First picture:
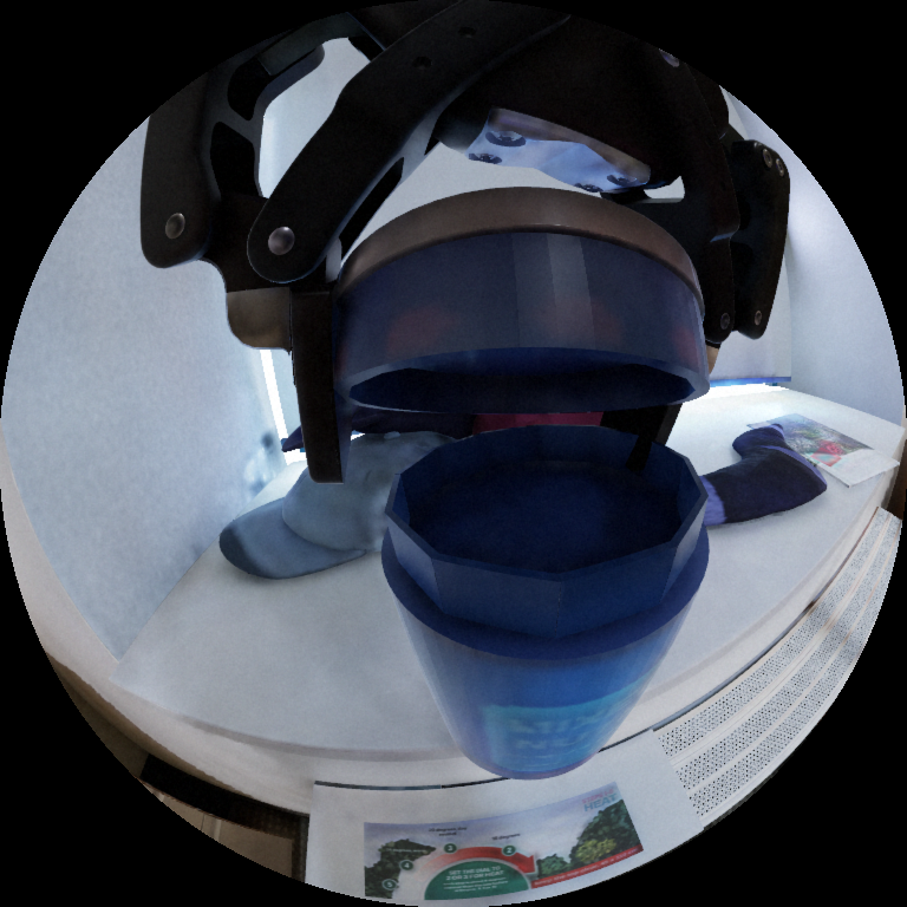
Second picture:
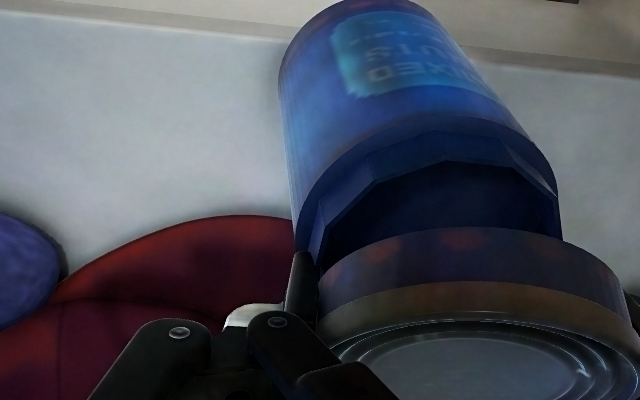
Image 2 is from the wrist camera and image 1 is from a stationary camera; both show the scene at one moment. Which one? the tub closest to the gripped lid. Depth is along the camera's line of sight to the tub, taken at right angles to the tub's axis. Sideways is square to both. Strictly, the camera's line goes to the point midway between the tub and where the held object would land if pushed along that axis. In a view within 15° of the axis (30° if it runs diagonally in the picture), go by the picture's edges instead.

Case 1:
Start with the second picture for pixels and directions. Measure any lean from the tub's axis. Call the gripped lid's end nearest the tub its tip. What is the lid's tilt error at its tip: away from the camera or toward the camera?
The tip is off by 9° toward the camera.
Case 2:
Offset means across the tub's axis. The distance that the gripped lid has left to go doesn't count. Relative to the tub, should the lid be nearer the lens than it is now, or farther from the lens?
Nearer
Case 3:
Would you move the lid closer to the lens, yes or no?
Yes
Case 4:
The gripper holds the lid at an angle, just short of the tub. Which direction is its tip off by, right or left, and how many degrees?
Right, 16 degrees
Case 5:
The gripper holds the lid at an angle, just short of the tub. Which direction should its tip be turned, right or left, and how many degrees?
Left, 16 degrees
